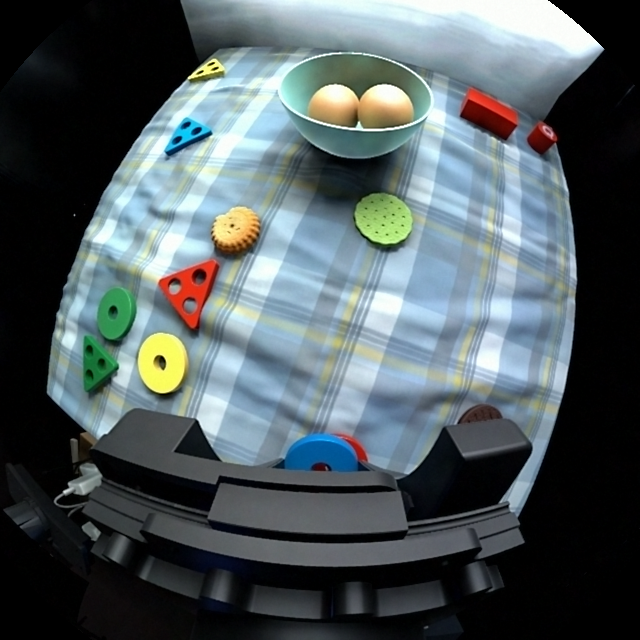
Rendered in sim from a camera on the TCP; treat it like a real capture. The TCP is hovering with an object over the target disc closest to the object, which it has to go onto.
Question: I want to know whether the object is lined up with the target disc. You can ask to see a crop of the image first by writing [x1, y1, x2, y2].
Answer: [240, 380, 400, 540]
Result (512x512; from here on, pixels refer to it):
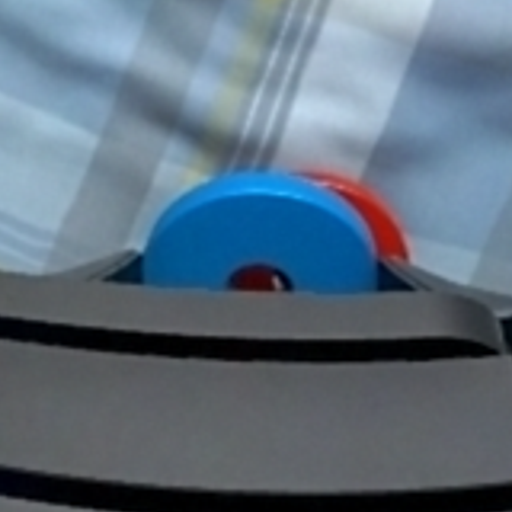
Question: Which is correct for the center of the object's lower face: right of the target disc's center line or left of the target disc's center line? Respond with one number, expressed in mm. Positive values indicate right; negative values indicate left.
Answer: -9
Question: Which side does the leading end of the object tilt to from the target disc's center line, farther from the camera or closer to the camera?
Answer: closer
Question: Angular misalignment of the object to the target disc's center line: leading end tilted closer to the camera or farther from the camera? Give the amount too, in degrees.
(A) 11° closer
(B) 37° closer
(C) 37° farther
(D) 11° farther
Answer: A
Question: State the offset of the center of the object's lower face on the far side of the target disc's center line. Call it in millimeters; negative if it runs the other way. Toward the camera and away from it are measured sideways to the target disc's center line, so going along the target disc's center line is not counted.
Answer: -8
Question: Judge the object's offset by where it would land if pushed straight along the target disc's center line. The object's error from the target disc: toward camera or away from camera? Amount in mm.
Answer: Toward camera, 8 mm.
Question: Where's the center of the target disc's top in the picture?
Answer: (304, 279)
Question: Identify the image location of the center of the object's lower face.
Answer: (260, 268)
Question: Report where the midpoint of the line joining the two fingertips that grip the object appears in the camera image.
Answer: (255, 273)
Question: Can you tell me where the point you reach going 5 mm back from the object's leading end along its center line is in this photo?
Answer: (259, 282)
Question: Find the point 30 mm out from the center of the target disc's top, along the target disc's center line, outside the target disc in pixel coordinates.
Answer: (307, 343)
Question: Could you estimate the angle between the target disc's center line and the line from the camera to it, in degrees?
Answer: 24
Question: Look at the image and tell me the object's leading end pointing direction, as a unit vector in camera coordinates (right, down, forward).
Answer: [0.03, -0.06, 1.00]
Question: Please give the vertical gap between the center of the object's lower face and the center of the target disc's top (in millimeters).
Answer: 12
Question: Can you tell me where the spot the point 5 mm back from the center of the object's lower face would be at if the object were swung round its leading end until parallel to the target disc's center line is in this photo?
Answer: (259, 278)
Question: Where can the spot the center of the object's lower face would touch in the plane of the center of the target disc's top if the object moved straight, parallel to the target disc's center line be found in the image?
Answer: (261, 246)
